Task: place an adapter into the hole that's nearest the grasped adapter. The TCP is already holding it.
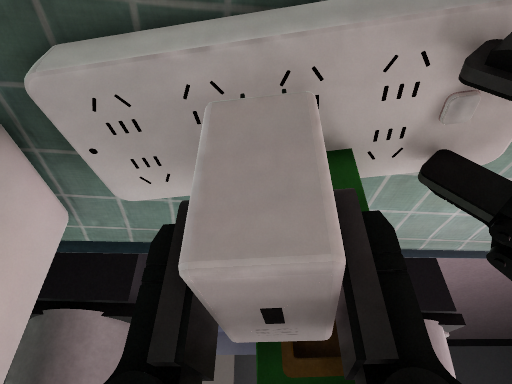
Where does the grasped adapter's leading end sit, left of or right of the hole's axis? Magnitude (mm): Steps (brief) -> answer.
Leading end at (277, 263), hole at (324, 287)
Gap along the axis ≈ 28.0 mm
Pushed straight in, it lands at (284, 293)
Its miss has a component of 40.3 px left
Scale that way ≈ 2.59 px/mm
Offset = 40.3 / 2.59 = 15.6 mm
Answer: 15.6 mm left

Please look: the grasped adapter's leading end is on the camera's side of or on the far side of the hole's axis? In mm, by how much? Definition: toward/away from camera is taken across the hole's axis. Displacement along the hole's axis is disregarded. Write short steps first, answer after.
Leading end at (277, 263), hole at (324, 287)
Gap along the axis ≈ 28.0 mm
Pushed straight in, it lands at (284, 293)
Its miss has a component of 4.3 px towards the camera
Scale that way ≈ 2.54 px/mm
Offset = 4.3 / 2.54 = 1.7 mm
Answer: 1.7 mm to the camera's side

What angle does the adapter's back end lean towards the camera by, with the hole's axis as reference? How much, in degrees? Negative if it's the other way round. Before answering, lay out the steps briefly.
If it were straight, the adapter would be seen about 24° from end-on
It's seen about 26° from end-on
Its back end leans 26 - 24 = 2° away from the camera, so its leading end points towards the camera
Answer: -2

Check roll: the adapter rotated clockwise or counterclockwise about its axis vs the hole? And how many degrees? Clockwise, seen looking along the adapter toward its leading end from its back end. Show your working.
Across its leading end, its midline runs from (234, 265) to (321, 261)
Matched to the hole, that would run from (234, 266) to (321, 260)
So it's rolled about 1° clockwise
Answer: 1 degree clockwise
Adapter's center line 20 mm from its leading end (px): (271, 231)
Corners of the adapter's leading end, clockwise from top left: (237, 206), (313, 201), (331, 341), (230, 344)
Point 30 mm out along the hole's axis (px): (326, 253)
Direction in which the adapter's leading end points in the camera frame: [0.13, 0.61, 0.78]
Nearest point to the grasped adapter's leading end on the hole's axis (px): (326, 256)
